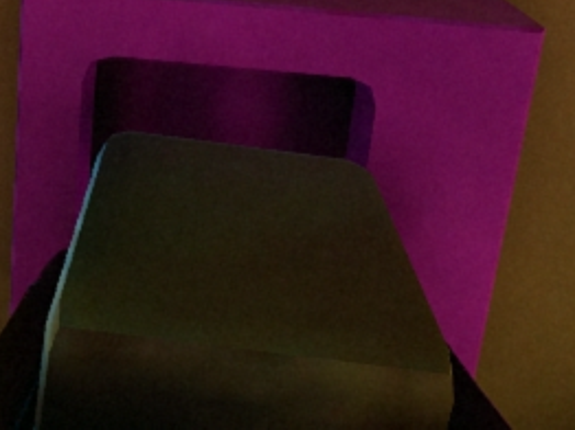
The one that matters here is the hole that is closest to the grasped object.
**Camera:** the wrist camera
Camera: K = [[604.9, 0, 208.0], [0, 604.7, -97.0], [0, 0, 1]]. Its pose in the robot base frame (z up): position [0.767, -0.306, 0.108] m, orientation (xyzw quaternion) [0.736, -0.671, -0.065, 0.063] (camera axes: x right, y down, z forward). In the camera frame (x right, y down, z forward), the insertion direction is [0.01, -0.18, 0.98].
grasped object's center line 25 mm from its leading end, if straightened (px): (221, 420)
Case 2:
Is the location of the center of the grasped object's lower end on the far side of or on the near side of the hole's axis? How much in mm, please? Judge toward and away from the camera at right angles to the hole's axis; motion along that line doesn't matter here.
far side, 7 mm
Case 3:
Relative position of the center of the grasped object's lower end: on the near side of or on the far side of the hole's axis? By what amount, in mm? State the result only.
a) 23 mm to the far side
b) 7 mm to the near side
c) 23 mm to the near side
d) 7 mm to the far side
d
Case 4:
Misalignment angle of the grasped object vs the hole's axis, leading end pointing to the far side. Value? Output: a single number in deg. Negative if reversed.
0
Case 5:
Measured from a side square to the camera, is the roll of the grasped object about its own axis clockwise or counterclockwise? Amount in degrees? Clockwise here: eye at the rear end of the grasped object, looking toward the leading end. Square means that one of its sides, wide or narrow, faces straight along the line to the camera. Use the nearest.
clockwise, 10°
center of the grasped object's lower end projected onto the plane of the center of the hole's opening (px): (219, 236)
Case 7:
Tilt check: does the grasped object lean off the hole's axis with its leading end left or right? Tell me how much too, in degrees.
left, 1°
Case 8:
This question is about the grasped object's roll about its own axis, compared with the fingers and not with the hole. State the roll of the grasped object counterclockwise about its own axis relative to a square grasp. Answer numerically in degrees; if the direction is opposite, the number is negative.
-9
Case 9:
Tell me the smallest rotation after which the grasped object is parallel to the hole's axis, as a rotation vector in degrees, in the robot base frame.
[-1, -1, 0]
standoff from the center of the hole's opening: 4 mm
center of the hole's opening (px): (218, 199)
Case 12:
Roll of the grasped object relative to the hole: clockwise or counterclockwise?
clockwise
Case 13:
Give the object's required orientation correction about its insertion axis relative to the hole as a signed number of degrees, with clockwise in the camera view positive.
-3°
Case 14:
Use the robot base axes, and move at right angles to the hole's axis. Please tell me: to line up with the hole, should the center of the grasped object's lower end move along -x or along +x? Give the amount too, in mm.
+x, 7 mm
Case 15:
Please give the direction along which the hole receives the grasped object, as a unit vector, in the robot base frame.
[0.00, 0.00, -1.00]
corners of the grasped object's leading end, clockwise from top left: (110, 123), (366, 157), (321, 373), (82, 344)
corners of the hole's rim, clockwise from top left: (83, 53), (380, 80), (341, 333), (69, 309)
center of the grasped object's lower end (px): (220, 253)
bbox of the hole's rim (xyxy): [69, 53, 380, 333]
